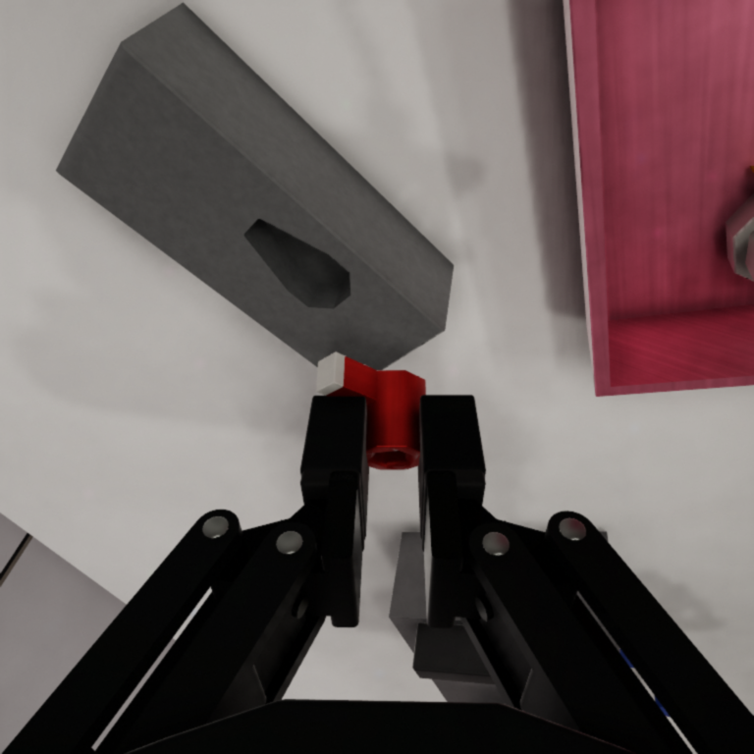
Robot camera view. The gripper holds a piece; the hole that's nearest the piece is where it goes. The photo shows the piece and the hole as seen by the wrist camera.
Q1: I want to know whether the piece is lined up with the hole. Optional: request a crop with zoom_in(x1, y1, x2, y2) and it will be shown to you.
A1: zoom_in(110, 150, 580, 620)
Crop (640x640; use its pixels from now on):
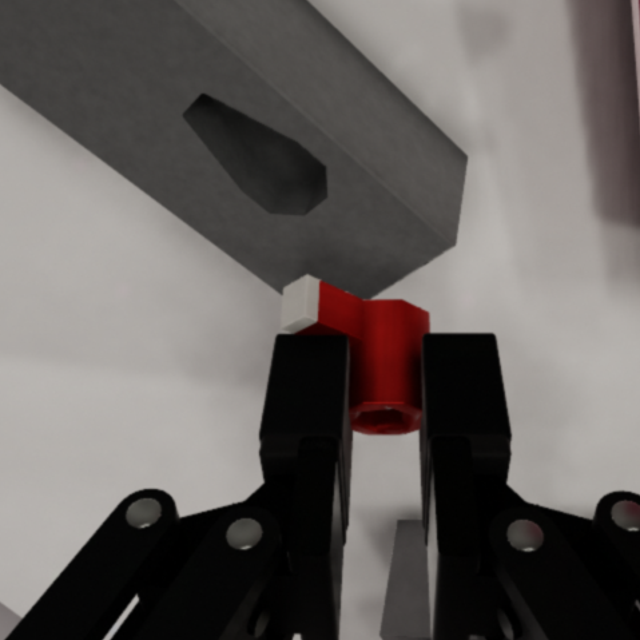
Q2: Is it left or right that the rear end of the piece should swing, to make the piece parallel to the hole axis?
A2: left
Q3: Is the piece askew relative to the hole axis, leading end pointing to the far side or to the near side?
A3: near side
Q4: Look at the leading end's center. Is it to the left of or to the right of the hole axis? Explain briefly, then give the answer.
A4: Leading end at (358, 307), hole at (256, 157)
Gap along the axis ≈ 19.2 mm
Pushed straight in, it lands at (381, 216)
Its miss has a component of 137.2 px right
Scale that way ≈ 6.87 px/mm
Offset = 137.2 / 6.87 = 20.0 mm
=> right
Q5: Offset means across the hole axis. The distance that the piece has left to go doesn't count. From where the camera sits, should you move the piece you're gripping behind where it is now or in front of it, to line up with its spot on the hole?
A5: In front
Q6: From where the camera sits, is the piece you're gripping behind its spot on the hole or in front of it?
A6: Behind
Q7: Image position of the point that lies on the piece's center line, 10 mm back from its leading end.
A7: (357, 378)
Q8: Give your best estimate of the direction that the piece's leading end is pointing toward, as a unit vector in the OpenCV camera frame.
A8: [0.01, -0.89, 0.46]
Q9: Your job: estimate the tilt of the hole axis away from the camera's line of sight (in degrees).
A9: 39
